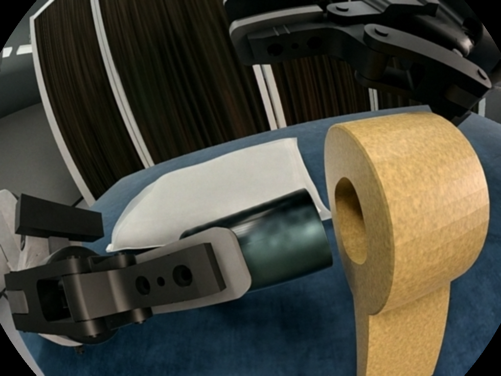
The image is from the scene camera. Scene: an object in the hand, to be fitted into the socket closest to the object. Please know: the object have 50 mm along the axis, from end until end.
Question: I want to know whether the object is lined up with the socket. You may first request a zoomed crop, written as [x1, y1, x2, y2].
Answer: [210, 130, 410, 330]
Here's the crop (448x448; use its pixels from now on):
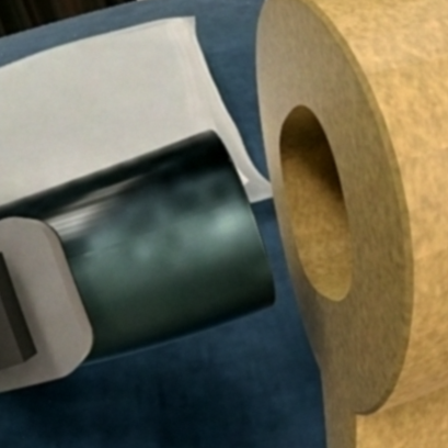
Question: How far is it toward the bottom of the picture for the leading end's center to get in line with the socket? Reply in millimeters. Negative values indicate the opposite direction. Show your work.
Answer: Leading end at [238, 218], socket at [309, 204]
Gap along the axis ≈ 13.3 mm
Pushed straight in, it lands at [309, 201]
Its miss has a component of 3.0 px toward the top of the picture
Scale that way ≈ 5.63 px/mm
Offset = 3.0 / 5.63 = 0.5 mm
Answer: +0.5
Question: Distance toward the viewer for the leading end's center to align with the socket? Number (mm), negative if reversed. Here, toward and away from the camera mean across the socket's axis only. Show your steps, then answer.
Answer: Leading end at [238, 218], socket at [309, 204]
Gap along the axis ≈ 13.3 mm
Pushed straight in, it lands at [309, 201]
Its miss has a component of 0.5 px toward the viewer
Scale that way ≈ 1.36 px/mm
Offset = 0.5 / 1.36 = 0.4 mm
Answer: -0.4
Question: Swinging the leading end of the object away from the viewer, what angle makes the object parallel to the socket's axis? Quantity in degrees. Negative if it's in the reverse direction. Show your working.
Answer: Leading end at [238, 218]
30 mm back along its center line: [78, 272]
If it were straight, that would be at [74, 248]
The difference has a component of 1.7 px toward the viewer
At about 1.57 px/mm, that's 1.7 / 1.57 = 1.1 mm
Its back end leans asin(1.1 / 30) = 2° that way, so its leading end points away from the viewer
Answer: -2
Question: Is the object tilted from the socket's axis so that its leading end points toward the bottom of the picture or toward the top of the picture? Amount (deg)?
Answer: Up, 9 degrees
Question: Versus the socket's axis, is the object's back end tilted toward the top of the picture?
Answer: No
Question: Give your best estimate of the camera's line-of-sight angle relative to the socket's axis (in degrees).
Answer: 76 degrees
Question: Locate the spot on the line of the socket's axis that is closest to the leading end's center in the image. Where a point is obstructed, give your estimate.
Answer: [238, 221]
